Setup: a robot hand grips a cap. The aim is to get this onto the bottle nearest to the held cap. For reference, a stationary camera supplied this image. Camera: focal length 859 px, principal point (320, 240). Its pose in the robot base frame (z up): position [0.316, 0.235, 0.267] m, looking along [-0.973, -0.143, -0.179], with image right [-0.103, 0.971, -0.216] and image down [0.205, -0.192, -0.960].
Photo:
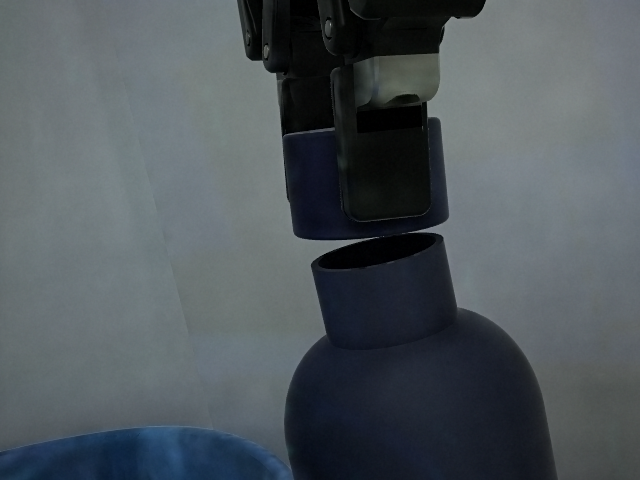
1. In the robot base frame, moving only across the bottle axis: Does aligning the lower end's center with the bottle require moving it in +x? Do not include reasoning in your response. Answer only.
Yes

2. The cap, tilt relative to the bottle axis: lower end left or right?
Left

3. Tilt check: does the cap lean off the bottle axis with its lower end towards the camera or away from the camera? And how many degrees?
Towards, 2 deg

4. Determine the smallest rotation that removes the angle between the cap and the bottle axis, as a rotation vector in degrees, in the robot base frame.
[6, 3, 0]

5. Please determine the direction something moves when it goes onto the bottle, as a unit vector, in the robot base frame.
[0.00, 0.00, -1.00]

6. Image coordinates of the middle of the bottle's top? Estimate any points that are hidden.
(376, 250)

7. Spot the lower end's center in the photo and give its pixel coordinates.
(371, 226)

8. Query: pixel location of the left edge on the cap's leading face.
(293, 235)

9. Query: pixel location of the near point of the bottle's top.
(379, 265)

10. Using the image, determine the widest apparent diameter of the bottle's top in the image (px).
135 px

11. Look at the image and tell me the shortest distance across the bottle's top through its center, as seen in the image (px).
28 px

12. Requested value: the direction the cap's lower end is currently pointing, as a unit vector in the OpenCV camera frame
[0.12, 0.98, 0.15]

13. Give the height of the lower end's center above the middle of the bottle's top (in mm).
6 mm

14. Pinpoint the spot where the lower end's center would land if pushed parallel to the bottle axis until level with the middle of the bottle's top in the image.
(375, 248)

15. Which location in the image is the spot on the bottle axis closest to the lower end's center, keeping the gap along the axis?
(371, 228)
